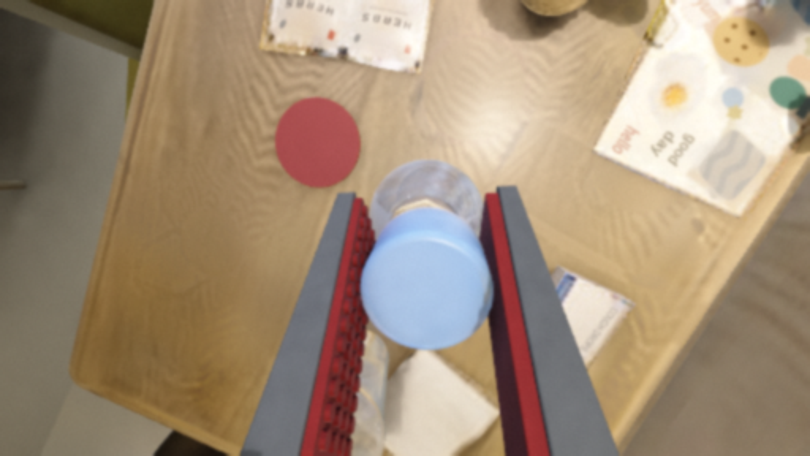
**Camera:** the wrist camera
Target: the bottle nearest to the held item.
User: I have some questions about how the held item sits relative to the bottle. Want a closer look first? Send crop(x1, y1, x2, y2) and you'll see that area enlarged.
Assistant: crop(340, 210, 520, 390)
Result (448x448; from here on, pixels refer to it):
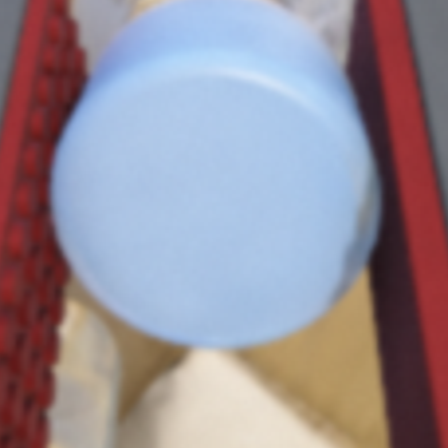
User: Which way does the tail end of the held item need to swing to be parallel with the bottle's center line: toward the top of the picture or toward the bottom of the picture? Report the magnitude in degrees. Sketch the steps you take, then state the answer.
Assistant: Leading end at [217, 120]
20 mm back along its center line: [211, 202]
If it were straight, that would be at [213, 176]
The difference has a component of 27.0 px toward the bottom of the picture
At about 10.23 px/mm, that's 27.0 / 10.23 = 2.6 mm
Its tail end leans asin(2.6 / 20) = 7° that way, so its leading end points toward the top of the picture
Answer: Up, 7 degrees
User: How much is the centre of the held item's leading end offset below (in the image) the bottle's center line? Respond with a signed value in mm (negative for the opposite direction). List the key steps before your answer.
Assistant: Leading end at [217, 120], bottle at [201, 79]
Gap along the axis ≈ 13.3 mm
Pushed straight on, it lands at [219, 94]
Its miss has a component of 15.5 px toward the bottom of the picture
Scale that way ≈ 7.23 px/mm
Offset = 15.5 / 7.23 = 2.1 mm
Answer: 2.1
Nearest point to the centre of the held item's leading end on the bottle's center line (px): [197, 102]
